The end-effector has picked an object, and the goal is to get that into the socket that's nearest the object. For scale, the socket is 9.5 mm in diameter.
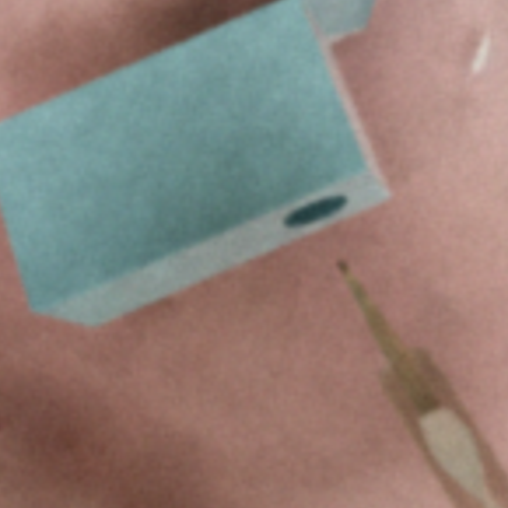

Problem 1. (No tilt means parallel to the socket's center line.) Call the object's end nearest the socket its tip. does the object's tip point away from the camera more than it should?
yes
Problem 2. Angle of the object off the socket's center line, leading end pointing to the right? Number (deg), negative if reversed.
-9
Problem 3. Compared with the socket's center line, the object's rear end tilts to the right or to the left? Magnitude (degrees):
Right, 9°
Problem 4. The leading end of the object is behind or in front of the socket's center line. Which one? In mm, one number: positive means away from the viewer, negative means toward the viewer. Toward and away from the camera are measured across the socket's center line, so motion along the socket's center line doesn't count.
-0.4
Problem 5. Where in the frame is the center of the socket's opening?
(315, 211)
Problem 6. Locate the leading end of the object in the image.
(339, 261)
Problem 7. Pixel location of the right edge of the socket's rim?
(347, 199)
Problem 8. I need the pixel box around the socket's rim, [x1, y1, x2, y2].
[283, 196, 347, 226]
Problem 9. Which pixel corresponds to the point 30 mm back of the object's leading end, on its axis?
(453, 447)
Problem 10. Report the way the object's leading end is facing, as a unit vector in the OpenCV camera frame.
[-0.53, -0.74, 0.41]
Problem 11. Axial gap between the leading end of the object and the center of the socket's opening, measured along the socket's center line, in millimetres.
8.1 mm
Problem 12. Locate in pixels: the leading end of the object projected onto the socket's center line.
(335, 263)
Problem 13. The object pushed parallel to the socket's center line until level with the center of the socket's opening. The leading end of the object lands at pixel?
(319, 209)
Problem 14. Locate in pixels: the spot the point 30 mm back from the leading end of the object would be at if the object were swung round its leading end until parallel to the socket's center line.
(421, 470)
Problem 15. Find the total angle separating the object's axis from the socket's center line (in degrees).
13°
